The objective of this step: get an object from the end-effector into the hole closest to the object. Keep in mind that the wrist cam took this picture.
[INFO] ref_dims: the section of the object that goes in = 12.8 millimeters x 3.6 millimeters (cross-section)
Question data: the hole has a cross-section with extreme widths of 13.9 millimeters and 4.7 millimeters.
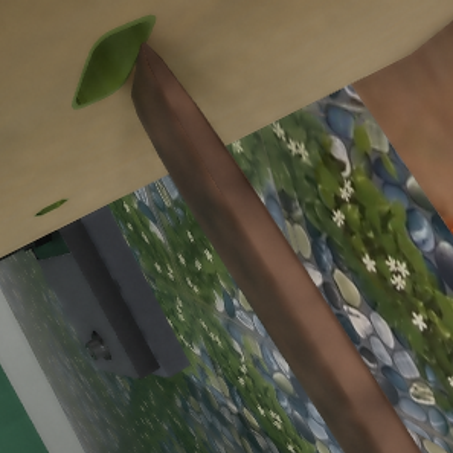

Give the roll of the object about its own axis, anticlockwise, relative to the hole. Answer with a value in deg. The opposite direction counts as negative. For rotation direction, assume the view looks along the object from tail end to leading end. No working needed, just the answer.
8
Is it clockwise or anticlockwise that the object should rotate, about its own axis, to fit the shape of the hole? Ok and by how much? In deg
clockwise, 8°
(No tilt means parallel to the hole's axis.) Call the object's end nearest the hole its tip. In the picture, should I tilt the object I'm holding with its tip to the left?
No
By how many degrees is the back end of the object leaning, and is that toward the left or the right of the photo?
3°, toward the right.
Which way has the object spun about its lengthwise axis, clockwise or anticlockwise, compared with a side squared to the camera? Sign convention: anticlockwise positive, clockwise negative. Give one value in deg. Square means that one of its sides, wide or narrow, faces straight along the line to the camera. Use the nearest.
-13
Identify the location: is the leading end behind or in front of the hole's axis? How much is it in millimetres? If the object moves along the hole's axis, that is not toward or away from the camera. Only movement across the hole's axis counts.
behind, 1.6 mm
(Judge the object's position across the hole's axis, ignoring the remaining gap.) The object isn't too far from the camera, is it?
Yes, it is.
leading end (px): [137, 71]
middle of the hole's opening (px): [110, 66]
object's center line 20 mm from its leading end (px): [275, 289]
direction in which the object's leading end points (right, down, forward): [-0.53, -0.83, -0.16]
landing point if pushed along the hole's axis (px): [131, 61]
